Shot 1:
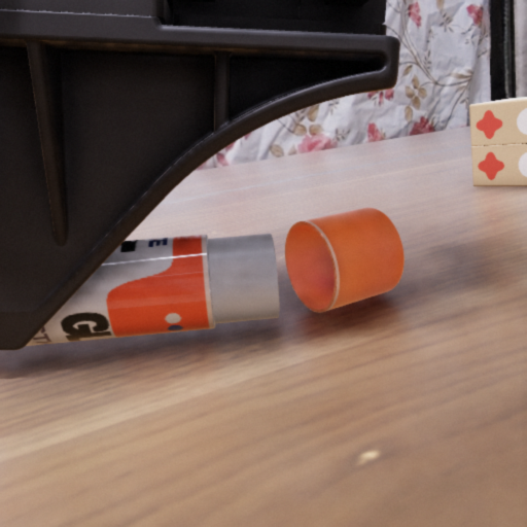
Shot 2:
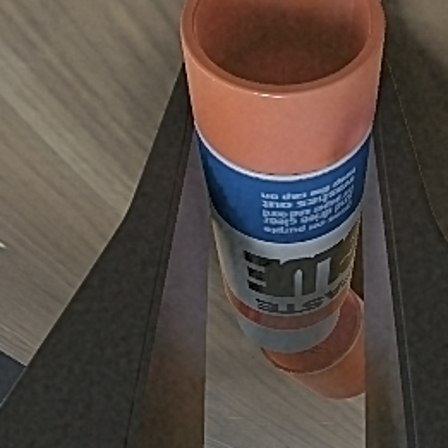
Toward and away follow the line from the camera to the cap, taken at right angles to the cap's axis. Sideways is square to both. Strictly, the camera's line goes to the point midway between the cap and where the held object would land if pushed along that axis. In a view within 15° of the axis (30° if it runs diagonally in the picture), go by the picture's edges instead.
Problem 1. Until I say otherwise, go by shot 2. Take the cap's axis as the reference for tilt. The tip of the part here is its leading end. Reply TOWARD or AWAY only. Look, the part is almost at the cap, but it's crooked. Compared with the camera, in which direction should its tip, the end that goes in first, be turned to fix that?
TOWARD

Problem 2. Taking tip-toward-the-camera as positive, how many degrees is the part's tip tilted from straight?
-19 degrees

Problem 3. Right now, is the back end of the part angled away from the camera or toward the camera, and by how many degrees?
Toward the camera, 19 degrees

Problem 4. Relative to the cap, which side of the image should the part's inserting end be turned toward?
Right

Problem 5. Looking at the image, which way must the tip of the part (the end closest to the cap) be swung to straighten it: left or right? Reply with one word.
right

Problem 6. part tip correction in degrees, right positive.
16
